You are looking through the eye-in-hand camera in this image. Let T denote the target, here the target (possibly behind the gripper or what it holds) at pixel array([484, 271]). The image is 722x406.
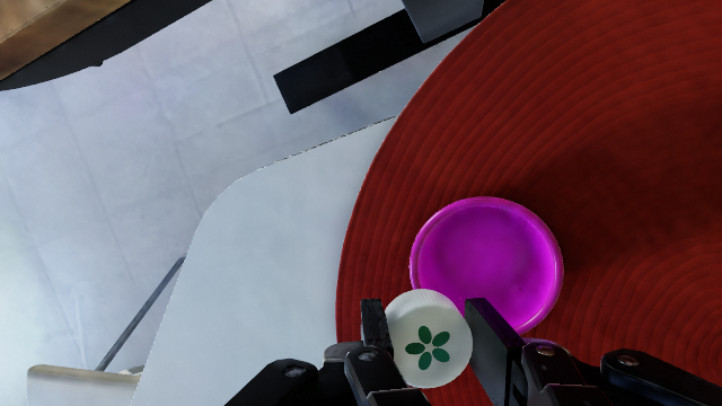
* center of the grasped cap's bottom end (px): [420, 327]
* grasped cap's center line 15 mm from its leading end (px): [428, 346]
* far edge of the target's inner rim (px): [479, 335]
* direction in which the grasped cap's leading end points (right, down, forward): [-0.07, -0.15, 0.99]
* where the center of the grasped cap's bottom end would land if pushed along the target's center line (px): [425, 301]
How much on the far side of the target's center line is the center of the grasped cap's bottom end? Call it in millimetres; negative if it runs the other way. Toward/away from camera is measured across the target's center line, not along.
14.4
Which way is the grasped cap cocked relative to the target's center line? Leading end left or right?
left
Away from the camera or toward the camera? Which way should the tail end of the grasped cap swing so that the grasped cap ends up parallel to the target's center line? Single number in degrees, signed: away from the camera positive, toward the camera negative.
2
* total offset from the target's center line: 26.6 mm
